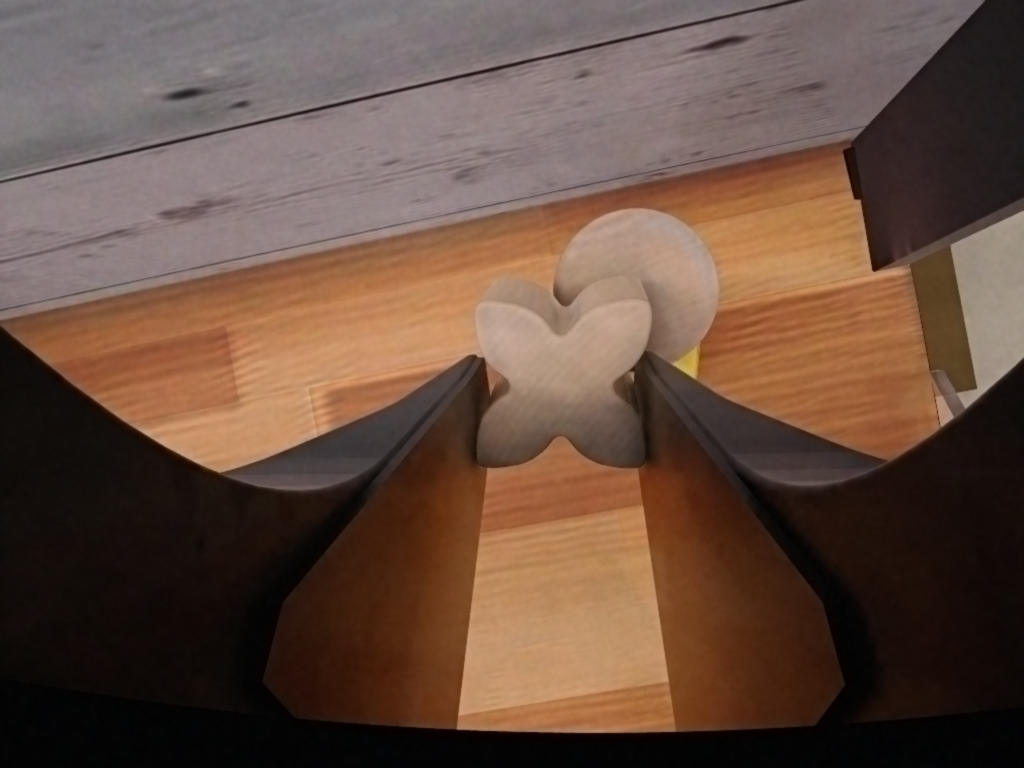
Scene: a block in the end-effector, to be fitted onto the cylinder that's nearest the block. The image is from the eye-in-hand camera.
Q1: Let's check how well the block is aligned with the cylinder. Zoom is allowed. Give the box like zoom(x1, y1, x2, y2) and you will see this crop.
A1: zoom(330, 90, 920, 680)
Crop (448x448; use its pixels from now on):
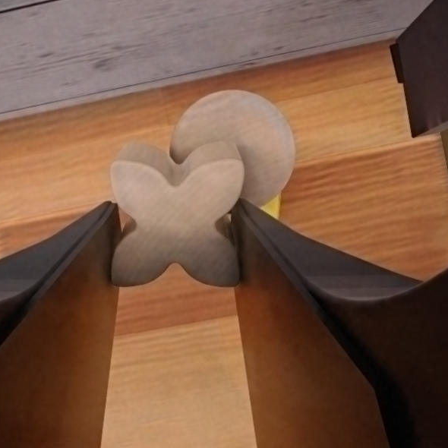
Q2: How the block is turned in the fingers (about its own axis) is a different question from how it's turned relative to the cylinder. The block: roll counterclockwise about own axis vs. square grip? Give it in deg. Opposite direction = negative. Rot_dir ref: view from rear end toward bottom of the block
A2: -1
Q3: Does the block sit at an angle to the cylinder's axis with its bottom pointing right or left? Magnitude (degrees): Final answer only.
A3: Left, 1 degree
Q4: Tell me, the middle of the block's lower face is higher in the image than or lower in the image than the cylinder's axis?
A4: Lower
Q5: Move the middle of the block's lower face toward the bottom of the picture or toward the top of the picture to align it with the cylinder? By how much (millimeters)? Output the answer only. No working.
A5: Up, 10.4 mm
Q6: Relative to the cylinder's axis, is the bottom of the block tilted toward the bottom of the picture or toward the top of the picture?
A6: Up
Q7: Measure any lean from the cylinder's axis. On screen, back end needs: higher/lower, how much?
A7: Higher, 16°
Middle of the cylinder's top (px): (231, 151)
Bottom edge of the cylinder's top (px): (232, 214)
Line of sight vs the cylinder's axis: 8 degrees
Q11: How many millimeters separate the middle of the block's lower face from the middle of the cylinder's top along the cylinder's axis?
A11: Hard to tell when looking along the axis: probably 1 to 17 mm. A look from the side would help.
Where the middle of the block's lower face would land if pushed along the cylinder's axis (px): (179, 198)
